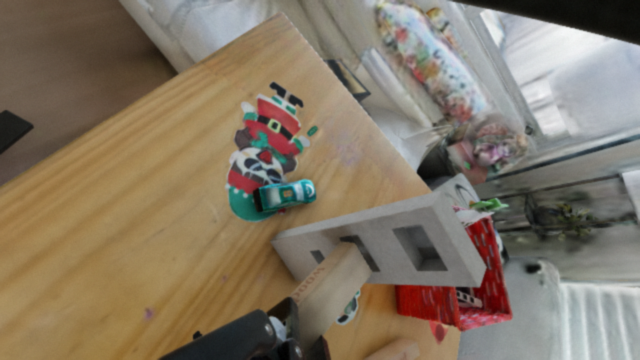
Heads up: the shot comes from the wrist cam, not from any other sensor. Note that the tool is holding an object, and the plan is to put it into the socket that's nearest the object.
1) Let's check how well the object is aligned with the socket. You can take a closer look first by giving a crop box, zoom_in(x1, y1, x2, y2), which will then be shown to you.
zoom_in(270, 220, 400, 350)
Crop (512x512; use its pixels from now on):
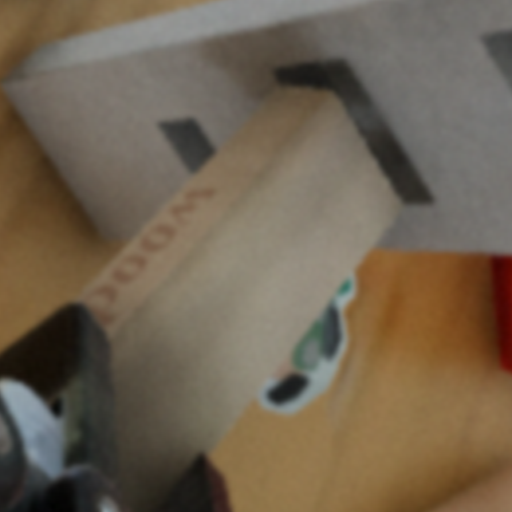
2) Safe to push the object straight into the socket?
No. Swing the object's tail end 7° towards the camera, pivoting on its leading end. Roll it 6° counterclockwise, as seen from its tail end. Then push it straight in.
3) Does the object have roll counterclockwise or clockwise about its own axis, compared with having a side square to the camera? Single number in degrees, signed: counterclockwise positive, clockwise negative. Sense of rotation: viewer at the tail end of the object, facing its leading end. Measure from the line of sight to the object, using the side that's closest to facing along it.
-34
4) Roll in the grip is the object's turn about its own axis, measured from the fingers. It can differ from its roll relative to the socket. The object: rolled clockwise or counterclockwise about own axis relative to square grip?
clockwise
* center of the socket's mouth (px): (350, 134)
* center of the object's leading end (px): (341, 144)
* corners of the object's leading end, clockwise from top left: (279, 83), (335, 89), (405, 207), (347, 194)
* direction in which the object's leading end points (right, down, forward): [0.66, -0.53, 0.53]
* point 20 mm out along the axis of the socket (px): (286, 214)
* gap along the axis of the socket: 3 mm
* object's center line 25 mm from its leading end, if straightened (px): (257, 248)
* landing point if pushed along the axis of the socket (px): (350, 133)
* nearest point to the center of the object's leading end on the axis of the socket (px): (342, 144)
